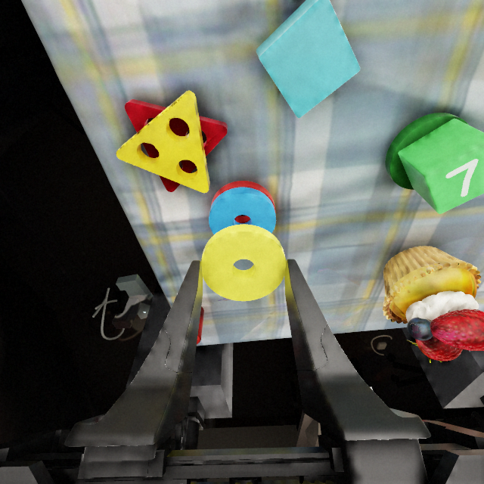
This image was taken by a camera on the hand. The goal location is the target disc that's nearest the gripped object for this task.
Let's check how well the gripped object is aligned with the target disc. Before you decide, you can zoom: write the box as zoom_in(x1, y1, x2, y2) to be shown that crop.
zoom_in(160, 150, 330, 320)
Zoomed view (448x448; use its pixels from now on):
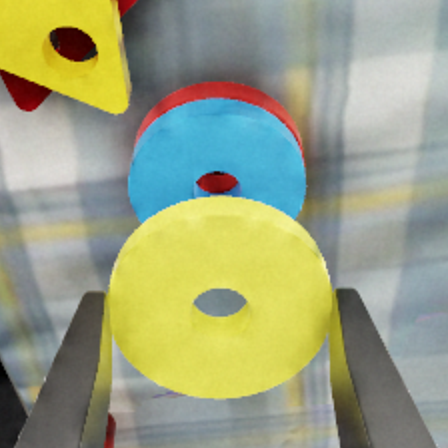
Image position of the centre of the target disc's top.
(217, 191)
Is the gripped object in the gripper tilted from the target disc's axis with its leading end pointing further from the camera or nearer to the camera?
Further
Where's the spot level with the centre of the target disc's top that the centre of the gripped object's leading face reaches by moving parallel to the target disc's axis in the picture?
(217, 182)
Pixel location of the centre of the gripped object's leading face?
(219, 292)
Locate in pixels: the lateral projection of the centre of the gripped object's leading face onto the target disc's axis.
(219, 302)
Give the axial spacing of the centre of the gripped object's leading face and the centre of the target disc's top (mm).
38.3 mm
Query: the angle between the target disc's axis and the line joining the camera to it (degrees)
36°
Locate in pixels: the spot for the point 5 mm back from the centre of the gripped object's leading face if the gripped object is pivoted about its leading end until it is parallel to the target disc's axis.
(220, 309)
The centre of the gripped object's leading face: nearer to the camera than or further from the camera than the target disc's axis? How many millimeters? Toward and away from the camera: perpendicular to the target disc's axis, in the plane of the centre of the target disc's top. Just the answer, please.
Nearer, 2.9 mm
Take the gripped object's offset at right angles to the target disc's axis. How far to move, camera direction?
2.9 mm away from the camera.
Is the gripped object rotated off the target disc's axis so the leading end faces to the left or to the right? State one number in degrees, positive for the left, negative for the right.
0
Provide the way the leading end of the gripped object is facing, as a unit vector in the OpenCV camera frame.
[-0.01, -0.50, 0.87]
